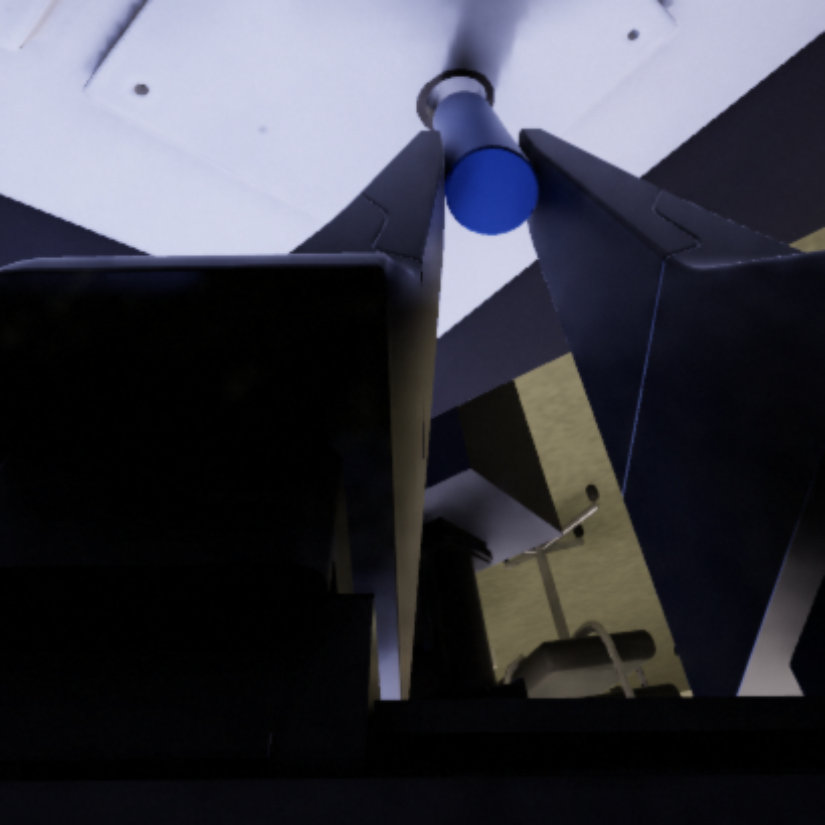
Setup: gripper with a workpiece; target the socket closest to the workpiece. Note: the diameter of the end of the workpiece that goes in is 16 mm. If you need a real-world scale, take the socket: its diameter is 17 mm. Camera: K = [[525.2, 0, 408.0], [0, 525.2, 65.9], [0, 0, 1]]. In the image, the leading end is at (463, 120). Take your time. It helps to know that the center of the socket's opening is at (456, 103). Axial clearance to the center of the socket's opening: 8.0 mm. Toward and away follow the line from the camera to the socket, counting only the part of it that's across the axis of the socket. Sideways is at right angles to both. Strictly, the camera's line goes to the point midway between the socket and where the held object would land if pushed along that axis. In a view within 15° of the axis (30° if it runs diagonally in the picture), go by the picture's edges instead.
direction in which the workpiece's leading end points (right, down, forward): [0.01, -0.14, 0.99]
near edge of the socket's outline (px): (446, 79)
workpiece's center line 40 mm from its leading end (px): (483, 172)
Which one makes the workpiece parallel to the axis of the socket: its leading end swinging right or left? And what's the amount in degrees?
left, 0.4 degrees
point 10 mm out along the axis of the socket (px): (465, 124)
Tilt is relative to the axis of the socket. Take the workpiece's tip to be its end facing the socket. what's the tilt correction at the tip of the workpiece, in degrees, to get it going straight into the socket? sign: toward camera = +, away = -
+23.9°
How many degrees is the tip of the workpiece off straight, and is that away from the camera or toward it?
23.9°, away from the camera
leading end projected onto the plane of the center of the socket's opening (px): (456, 103)
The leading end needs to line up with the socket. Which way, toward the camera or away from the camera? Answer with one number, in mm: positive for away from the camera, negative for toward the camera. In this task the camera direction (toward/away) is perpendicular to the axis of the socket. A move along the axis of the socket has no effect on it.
-0.2
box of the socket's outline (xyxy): [426, 76, 486, 128]
